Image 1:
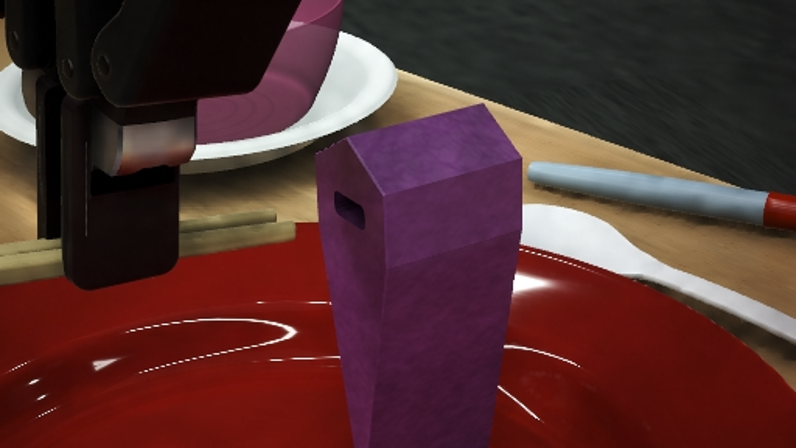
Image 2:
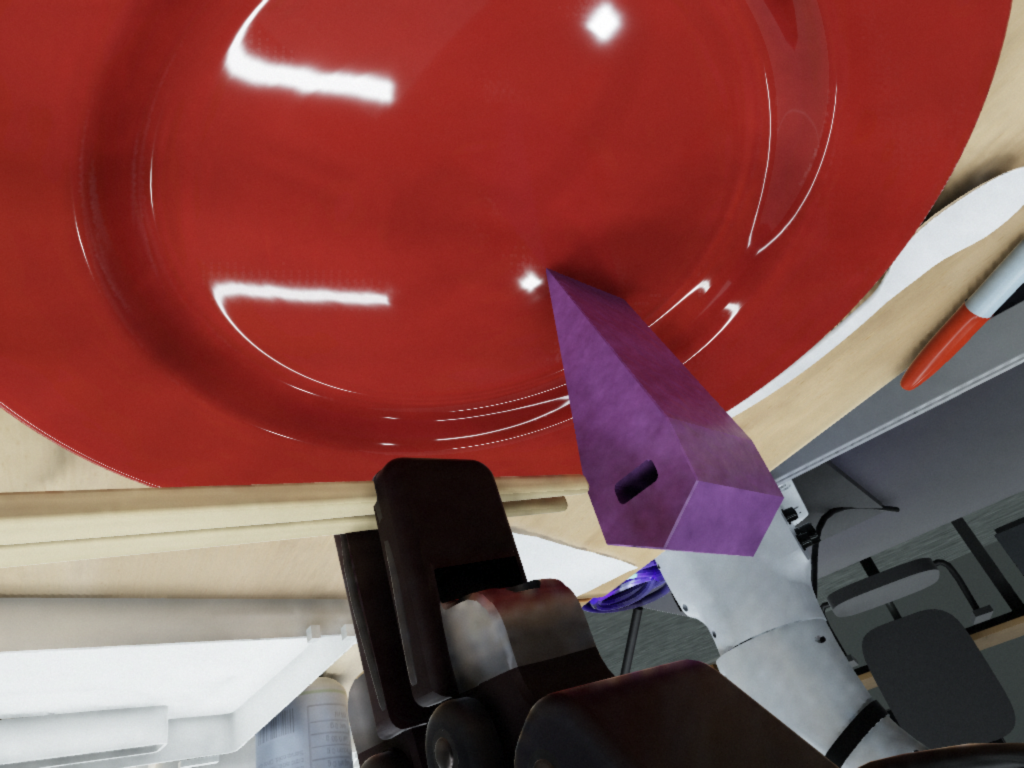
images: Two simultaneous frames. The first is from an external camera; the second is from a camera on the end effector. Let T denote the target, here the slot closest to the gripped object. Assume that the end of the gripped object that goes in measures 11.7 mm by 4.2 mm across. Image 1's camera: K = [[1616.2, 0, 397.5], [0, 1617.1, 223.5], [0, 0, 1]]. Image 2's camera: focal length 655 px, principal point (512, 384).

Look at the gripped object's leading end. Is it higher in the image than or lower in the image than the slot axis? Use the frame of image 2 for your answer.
Lower
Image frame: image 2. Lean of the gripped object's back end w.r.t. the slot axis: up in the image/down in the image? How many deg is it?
Down, 8°
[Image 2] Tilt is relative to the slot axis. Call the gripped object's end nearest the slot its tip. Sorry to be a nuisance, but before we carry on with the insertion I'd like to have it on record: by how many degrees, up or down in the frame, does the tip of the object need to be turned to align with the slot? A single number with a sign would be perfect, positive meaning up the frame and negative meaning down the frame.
-8°
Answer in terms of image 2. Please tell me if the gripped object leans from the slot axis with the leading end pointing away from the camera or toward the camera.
Away
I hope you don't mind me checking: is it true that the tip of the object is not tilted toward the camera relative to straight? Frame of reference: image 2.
Yes
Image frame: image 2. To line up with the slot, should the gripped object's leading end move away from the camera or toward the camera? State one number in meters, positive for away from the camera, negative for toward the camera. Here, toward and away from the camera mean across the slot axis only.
-0.001
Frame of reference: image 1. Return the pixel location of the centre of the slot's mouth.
(349, 210)
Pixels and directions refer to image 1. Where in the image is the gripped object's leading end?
(282, 224)
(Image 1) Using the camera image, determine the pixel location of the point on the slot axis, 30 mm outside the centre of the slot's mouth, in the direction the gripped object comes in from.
(227, 243)
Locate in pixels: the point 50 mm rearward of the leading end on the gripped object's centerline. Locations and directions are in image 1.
(63, 255)
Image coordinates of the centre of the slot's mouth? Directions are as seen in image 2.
(635, 482)
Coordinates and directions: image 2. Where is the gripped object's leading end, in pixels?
(572, 493)
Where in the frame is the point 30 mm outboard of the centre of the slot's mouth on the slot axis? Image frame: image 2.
(541, 465)
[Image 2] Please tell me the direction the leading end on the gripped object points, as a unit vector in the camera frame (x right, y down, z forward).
[0.75, 0.06, 0.65]
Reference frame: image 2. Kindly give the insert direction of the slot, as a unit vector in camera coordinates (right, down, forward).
[0.77, 0.21, 0.60]
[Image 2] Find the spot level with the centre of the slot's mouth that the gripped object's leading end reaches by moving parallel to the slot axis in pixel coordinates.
(628, 501)
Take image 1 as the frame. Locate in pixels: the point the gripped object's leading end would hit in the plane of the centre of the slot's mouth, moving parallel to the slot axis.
(358, 203)
